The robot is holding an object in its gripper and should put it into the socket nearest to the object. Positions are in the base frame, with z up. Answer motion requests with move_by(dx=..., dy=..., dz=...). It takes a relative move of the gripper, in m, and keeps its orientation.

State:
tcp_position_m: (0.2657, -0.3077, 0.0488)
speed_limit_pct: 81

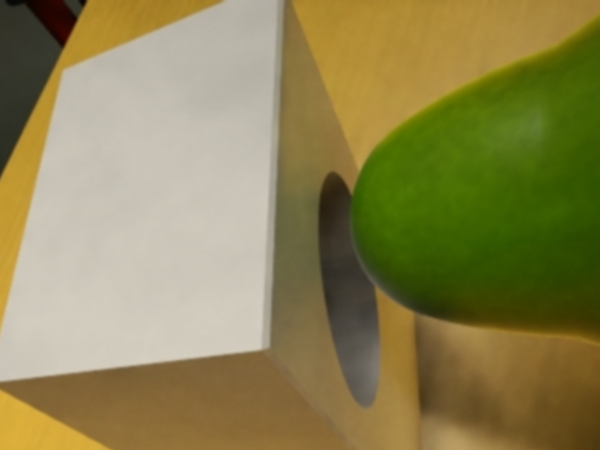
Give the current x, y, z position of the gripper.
(0.2657, -0.3077, 0.0488)
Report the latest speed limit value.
81%
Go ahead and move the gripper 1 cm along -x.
move_by(dx=-0.0100, dy=0.0000, dz=0.0000)
